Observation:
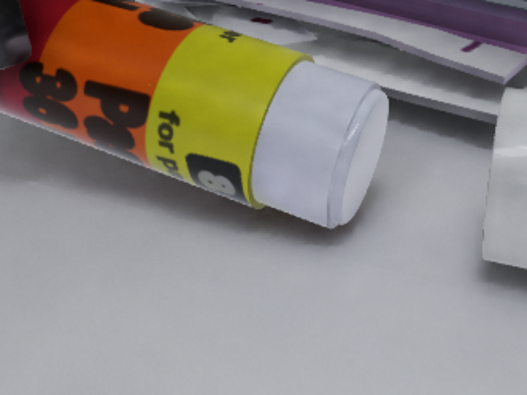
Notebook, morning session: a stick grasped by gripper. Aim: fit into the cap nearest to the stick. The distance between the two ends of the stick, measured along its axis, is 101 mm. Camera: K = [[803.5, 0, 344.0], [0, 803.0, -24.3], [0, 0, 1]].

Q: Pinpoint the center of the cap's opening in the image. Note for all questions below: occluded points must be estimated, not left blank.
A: (495, 171)
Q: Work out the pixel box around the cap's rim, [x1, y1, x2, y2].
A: [483, 92, 506, 253]
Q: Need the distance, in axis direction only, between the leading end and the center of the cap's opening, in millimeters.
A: 22.6 mm
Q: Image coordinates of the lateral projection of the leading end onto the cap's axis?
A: (368, 149)
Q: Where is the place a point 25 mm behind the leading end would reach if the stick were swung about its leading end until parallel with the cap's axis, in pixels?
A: (237, 135)
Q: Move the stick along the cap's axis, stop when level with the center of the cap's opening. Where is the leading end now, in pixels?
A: (494, 181)
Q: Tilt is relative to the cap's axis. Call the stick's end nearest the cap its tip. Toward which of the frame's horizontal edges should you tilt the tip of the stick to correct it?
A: Toward the top edge
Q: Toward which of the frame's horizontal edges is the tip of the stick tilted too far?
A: Toward the bottom edge
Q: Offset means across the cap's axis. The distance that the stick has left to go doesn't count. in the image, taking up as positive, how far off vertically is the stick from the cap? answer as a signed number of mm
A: -1.7 mm
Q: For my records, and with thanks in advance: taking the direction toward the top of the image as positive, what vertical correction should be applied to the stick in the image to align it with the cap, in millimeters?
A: +1.7 mm
